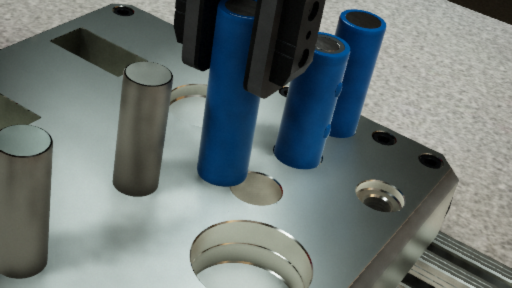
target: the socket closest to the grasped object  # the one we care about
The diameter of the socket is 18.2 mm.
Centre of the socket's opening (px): (256, 188)
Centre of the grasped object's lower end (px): (221, 172)
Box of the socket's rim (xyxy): [230, 172, 281, 204]
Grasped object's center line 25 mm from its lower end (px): (230, 112)
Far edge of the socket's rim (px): (259, 172)
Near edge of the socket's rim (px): (253, 204)
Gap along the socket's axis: 2.0 mm
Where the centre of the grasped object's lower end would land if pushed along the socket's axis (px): (221, 177)
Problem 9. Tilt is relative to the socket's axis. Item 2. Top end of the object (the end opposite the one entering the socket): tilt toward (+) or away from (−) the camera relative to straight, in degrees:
-3°
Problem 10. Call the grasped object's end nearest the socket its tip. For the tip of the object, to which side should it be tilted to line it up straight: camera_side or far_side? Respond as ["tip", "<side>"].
["tip", "far_side"]
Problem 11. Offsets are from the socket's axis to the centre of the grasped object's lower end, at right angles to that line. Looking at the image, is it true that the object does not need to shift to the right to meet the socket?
No
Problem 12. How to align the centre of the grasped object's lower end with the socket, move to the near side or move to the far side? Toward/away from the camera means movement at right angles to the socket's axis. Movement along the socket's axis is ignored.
Near side
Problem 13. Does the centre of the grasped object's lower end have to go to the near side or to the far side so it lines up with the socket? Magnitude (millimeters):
2.0 mm to the near side
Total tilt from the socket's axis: 4°
